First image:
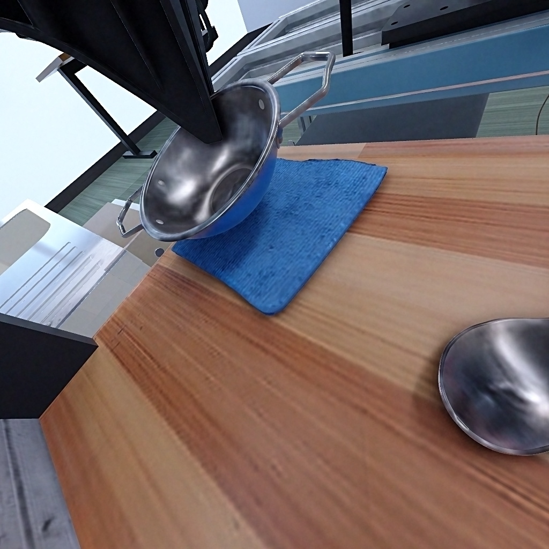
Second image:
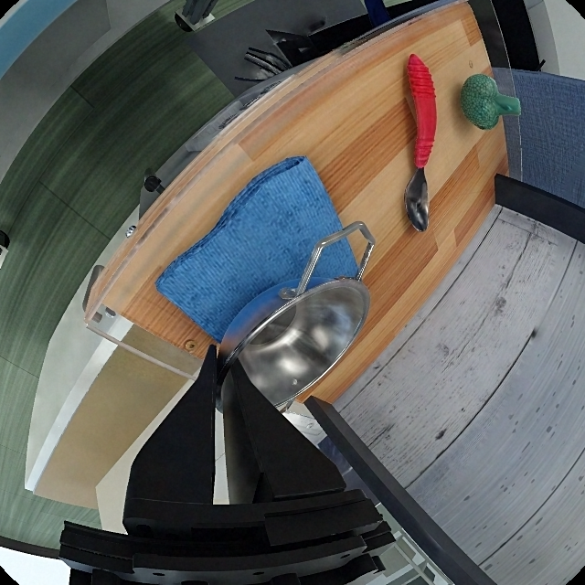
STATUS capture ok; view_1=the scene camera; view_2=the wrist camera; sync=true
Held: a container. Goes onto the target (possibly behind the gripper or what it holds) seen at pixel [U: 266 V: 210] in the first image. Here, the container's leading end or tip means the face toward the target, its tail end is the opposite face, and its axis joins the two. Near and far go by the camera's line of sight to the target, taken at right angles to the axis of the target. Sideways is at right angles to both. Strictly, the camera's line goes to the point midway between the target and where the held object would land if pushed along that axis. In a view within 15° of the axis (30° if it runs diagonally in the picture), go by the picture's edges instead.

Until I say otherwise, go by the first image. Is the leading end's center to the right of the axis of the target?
No
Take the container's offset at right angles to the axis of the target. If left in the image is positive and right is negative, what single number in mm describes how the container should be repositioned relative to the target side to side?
-12.9 mm
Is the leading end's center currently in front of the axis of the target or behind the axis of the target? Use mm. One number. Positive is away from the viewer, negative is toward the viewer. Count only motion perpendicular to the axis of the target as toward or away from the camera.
14.9
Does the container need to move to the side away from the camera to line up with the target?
No
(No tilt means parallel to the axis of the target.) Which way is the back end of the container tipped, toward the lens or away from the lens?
Toward the lens
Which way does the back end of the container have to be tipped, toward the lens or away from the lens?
Away from the lens
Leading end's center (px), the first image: (233, 192)
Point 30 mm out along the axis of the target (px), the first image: (245, 168)
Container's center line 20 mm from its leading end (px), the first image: (210, 169)
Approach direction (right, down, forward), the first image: [0.34, 0.51, 0.79]
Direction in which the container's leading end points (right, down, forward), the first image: [0.48, 0.31, 0.82]
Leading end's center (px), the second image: (270, 321)
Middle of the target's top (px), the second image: (281, 283)
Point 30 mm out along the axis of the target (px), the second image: (308, 309)
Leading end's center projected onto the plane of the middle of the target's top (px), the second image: (260, 309)
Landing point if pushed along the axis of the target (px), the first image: (243, 208)
